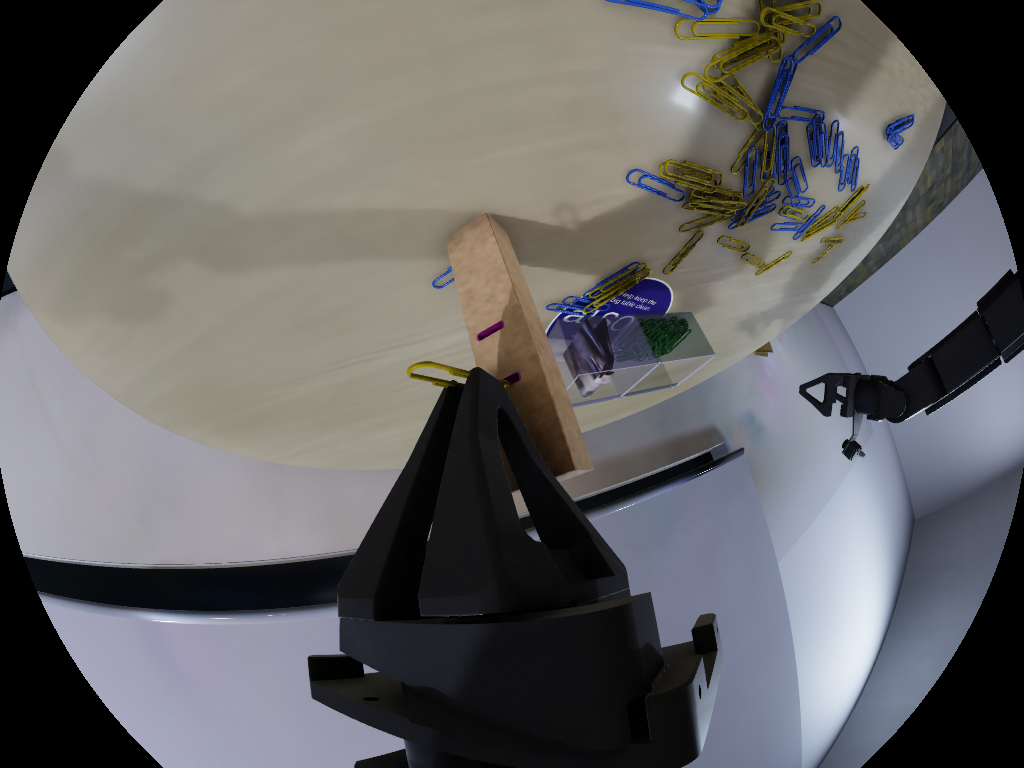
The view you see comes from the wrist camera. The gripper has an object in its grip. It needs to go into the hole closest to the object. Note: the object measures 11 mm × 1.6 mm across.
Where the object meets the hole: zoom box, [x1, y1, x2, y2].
[420, 310, 550, 440]
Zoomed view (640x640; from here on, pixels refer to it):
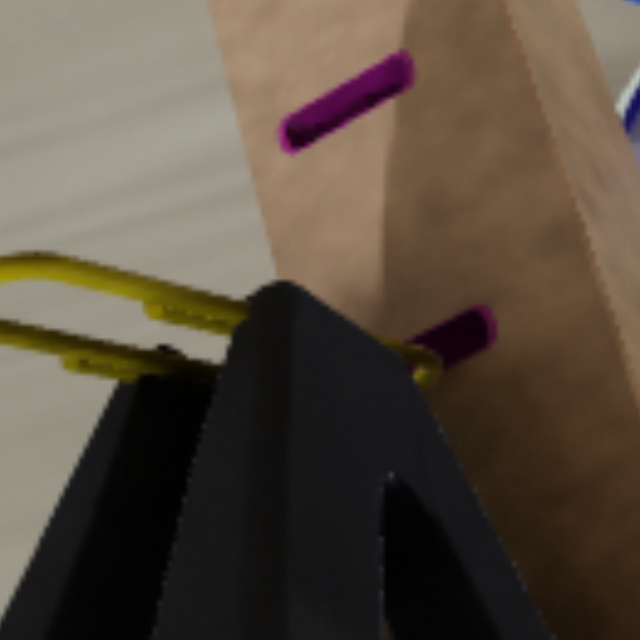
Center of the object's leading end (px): (410, 390)
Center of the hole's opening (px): (419, 358)
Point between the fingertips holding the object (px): (266, 354)
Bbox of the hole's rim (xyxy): [353, 311, 488, 403]

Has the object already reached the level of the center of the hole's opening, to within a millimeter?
Yes
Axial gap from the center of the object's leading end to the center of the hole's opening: 0.1 mm
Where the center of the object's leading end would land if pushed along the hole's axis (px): (411, 390)
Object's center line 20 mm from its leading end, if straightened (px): (262, 334)

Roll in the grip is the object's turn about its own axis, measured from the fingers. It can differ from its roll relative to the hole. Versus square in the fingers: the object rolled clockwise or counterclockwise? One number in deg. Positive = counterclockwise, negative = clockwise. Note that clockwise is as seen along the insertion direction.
0

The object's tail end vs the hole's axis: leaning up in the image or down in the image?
Down

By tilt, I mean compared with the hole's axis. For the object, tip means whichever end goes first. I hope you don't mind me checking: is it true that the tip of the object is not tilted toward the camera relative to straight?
Yes

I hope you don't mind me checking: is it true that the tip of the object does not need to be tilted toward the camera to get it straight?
No
